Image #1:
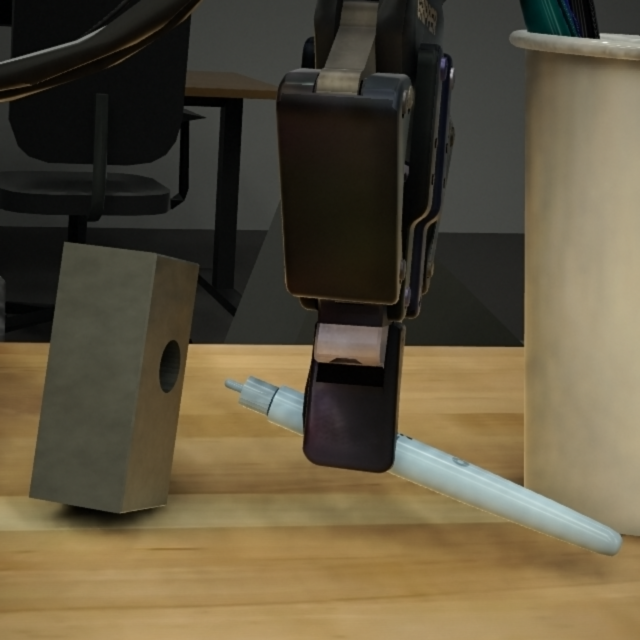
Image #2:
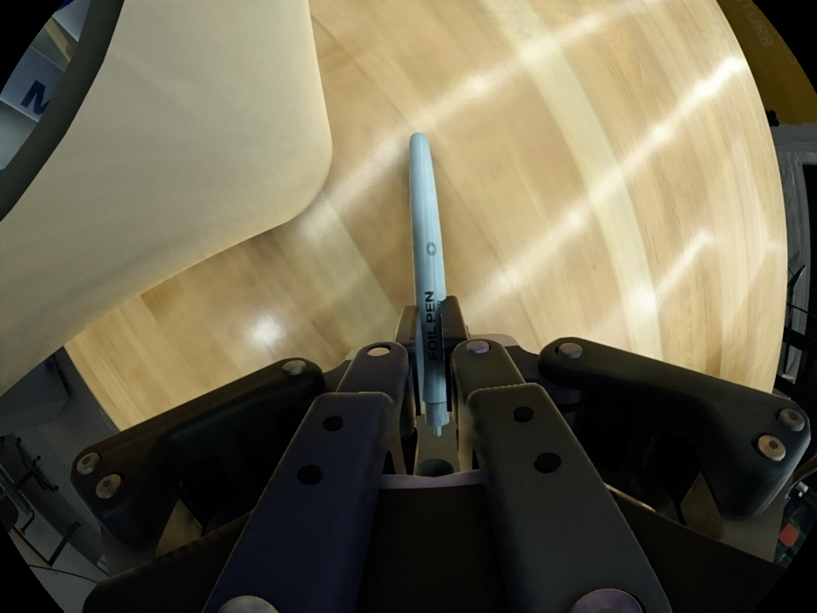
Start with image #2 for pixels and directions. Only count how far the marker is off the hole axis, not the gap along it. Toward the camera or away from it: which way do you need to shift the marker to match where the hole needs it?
Toward
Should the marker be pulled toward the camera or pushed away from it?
pulled
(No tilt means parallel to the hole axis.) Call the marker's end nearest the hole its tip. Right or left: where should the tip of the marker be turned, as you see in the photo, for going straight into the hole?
left
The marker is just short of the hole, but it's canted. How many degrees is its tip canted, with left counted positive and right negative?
-6.0°
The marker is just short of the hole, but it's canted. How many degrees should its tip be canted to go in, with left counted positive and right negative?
+6.0°
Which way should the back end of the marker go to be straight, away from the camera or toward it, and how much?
Toward the camera, 14.6 degrees.
